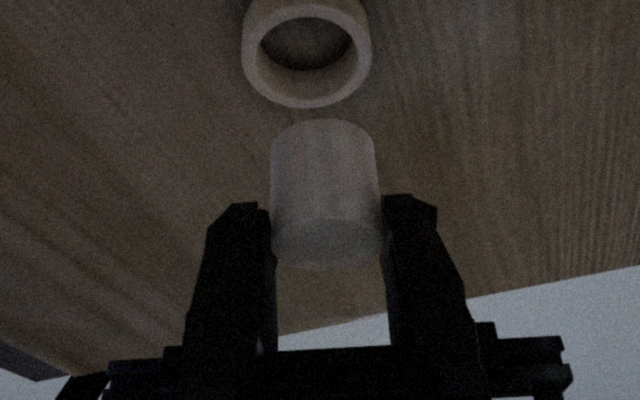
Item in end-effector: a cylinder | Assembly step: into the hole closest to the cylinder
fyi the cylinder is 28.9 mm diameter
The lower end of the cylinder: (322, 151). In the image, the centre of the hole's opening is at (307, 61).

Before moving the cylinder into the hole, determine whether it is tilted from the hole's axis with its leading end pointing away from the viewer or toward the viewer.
Toward
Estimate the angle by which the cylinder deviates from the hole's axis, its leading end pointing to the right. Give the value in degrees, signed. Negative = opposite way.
0.4
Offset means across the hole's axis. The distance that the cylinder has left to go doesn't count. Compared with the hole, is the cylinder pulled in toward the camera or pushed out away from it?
Pushed out
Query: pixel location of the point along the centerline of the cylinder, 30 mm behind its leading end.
(327, 246)
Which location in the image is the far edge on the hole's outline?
(309, 99)
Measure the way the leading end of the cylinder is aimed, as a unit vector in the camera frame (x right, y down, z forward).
[-0.04, -0.84, 0.54]
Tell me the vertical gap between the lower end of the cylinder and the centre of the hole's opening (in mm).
35 mm
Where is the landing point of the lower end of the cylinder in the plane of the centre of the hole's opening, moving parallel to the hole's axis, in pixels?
(316, 69)
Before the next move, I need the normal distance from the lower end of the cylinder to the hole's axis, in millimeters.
4 mm
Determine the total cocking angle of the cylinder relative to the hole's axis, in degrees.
4.6°
